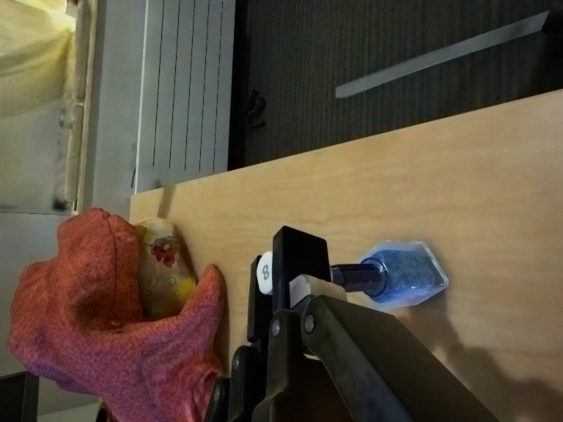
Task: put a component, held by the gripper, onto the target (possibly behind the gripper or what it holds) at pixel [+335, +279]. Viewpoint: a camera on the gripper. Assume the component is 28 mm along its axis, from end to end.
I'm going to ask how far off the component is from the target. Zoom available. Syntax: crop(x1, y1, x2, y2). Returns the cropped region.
crop(250, 210, 380, 340)
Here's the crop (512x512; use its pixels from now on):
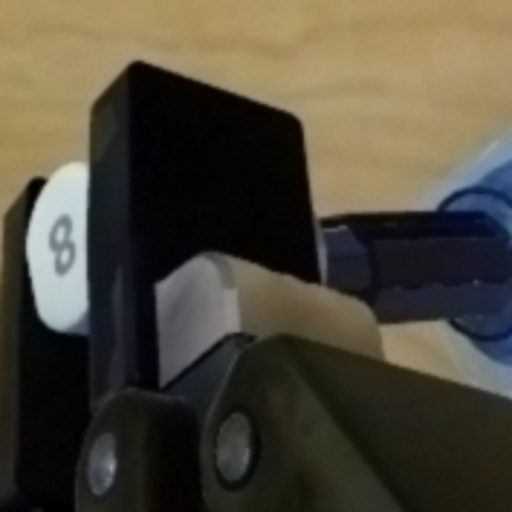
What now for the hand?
Tilt the component's back end 7 degrees toward the bottom of the picture and 3 degrees to the near side, pivoting on its leading end. Move the component 0.9 mm toward the bottom of the picture and 1.5 mm to the near side. Then guide it straight on.
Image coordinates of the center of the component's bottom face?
(276, 267)
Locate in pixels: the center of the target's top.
(337, 271)
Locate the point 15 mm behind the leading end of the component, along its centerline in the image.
(165, 255)
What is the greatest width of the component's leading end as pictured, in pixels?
161
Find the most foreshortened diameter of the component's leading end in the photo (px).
98
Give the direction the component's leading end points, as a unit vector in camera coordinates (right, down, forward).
[0.85, 0.18, 0.50]
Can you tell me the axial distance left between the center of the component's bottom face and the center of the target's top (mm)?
7.9
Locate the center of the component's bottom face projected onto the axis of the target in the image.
(286, 274)
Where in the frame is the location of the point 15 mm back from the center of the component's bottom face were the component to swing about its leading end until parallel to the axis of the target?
(169, 273)
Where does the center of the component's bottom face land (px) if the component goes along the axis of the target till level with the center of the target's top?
(327, 264)
